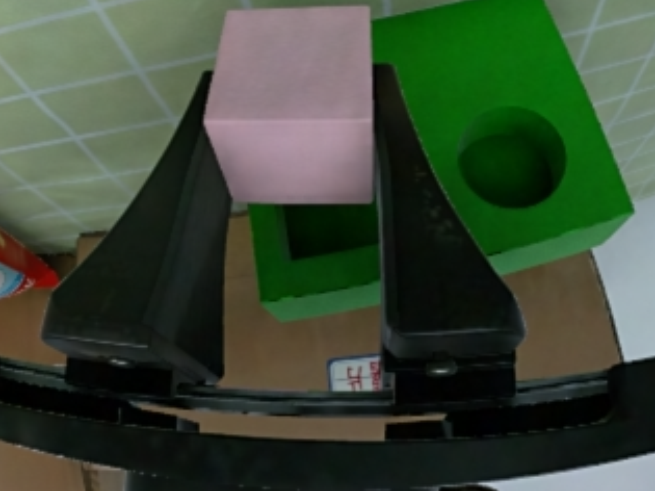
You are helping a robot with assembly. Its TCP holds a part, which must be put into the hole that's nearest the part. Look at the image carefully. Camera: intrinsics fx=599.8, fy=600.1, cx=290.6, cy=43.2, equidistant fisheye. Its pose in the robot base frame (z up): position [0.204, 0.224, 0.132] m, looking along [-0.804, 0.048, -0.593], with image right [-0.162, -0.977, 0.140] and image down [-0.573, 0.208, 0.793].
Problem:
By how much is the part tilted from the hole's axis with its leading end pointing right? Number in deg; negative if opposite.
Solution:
-5

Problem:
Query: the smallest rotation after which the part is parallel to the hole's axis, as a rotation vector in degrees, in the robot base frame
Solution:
[0, -9, 4]

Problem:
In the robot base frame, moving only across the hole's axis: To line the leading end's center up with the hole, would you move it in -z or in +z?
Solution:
+z

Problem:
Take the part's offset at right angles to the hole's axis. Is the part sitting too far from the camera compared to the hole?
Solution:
Yes

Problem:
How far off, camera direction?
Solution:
3 mm too far from the camera.

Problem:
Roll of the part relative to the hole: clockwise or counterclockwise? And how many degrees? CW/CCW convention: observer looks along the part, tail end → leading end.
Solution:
clockwise, 11°

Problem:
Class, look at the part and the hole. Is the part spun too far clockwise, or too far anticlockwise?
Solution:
clockwise

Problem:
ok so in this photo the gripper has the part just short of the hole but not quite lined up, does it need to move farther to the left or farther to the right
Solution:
farther to the right

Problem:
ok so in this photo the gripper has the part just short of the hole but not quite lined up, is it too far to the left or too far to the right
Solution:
too far to the left

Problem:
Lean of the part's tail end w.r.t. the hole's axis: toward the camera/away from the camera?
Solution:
away

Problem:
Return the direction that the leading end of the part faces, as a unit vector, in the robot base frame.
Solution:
[-0.99, 0.07, 0.15]

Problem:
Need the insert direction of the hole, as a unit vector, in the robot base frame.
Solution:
[-1.00, 0.00, 0.00]

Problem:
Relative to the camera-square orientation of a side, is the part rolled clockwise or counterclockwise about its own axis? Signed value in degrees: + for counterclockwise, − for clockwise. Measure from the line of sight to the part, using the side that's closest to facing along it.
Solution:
-11
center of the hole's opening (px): (331, 197)
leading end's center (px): (306, 147)
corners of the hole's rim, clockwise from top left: (267, 157), (377, 134), (401, 238), (282, 262)
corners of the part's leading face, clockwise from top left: (249, 97), (371, 95), (373, 204), (233, 203)
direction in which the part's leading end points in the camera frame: [0.11, 0.70, 0.71]
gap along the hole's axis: 32 mm
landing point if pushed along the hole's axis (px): (320, 190)
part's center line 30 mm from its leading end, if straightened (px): (287, 89)
